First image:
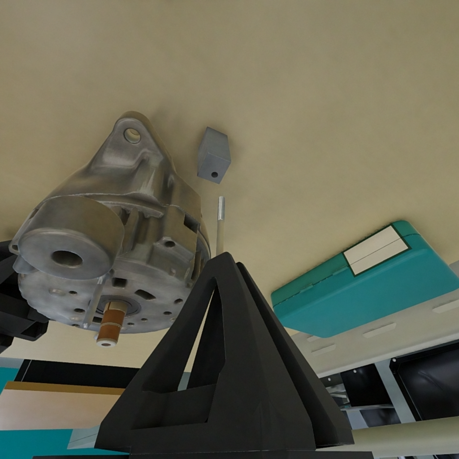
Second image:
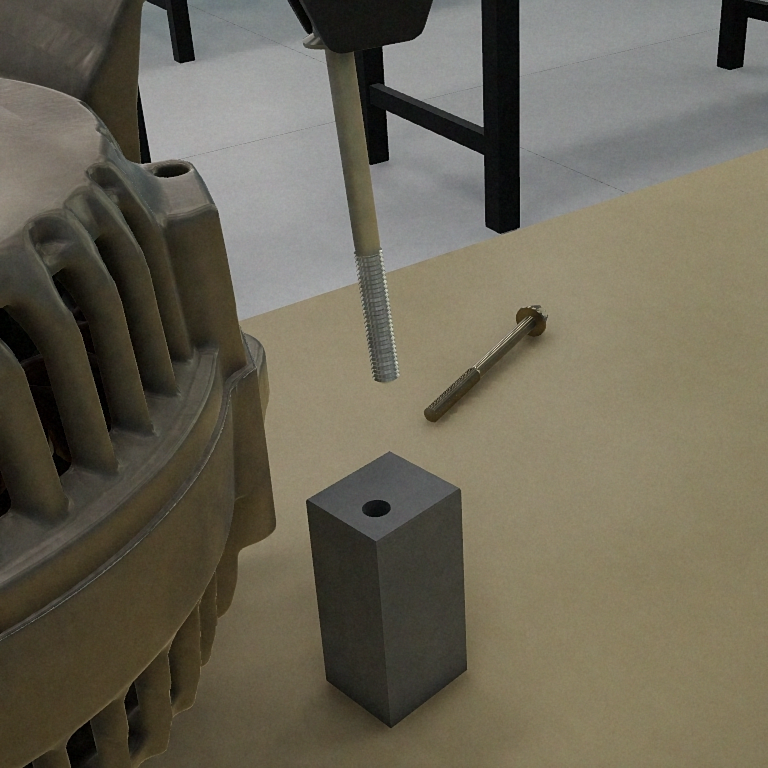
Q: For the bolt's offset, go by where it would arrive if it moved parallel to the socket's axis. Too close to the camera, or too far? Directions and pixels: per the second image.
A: Too close.
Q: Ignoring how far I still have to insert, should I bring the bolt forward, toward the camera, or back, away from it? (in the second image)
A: I should bring it back.
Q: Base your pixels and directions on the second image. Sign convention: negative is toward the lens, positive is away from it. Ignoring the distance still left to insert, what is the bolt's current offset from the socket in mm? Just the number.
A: -2.4
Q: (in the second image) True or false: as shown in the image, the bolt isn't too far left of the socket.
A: True
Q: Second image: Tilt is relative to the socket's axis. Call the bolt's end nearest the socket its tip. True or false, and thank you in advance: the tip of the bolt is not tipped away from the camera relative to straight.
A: True
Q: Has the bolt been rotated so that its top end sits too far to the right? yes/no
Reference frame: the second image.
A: no
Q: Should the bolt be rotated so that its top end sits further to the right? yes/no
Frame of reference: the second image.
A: yes
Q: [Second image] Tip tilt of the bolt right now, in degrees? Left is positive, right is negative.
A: -4°
